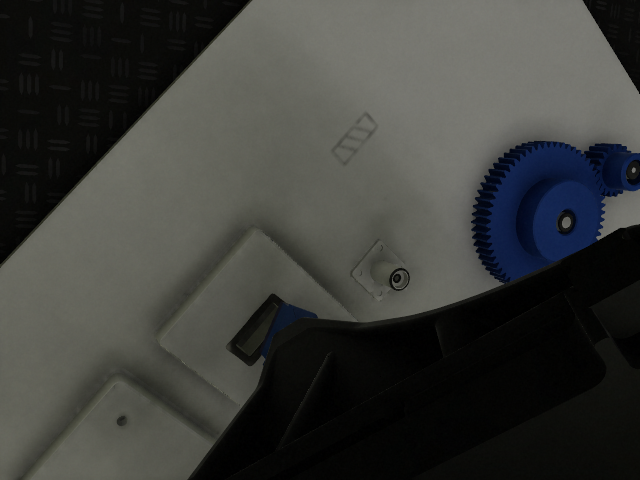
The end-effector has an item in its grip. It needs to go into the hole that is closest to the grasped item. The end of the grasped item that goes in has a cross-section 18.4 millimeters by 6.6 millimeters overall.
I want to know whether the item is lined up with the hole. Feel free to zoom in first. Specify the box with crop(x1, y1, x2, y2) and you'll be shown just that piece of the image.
crop(230, 270, 360, 400)
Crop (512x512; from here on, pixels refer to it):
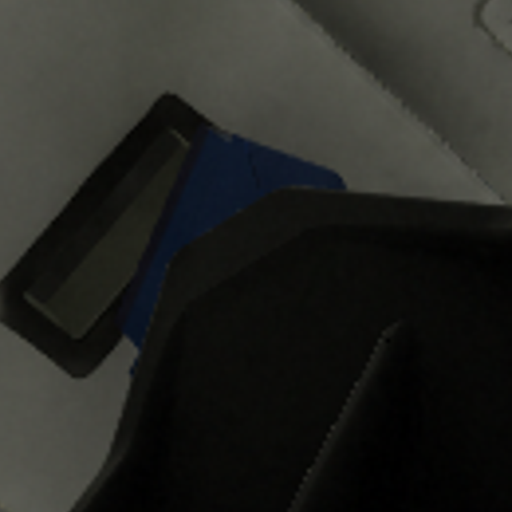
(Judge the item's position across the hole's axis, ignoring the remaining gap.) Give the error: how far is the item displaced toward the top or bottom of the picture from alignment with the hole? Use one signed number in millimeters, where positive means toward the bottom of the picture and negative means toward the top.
-2.7 mm
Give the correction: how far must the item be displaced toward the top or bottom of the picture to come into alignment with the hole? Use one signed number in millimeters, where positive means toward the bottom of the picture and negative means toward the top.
+2.7 mm
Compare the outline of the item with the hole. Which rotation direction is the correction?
Clockwise
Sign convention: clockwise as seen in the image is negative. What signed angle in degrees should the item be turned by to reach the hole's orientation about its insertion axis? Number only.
-19.3
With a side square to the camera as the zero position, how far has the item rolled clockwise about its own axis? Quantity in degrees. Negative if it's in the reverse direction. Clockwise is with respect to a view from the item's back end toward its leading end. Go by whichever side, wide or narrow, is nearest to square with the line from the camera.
-20.9
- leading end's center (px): (190, 233)
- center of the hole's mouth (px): (124, 235)
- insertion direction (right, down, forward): [-0.41, -0.17, 0.90]
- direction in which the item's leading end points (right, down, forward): [-0.40, -0.19, 0.89]
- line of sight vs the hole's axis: 26.0 degrees
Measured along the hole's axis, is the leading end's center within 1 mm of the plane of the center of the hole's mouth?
no
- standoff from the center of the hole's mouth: 9.4 mm
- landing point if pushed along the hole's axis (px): (152, 202)
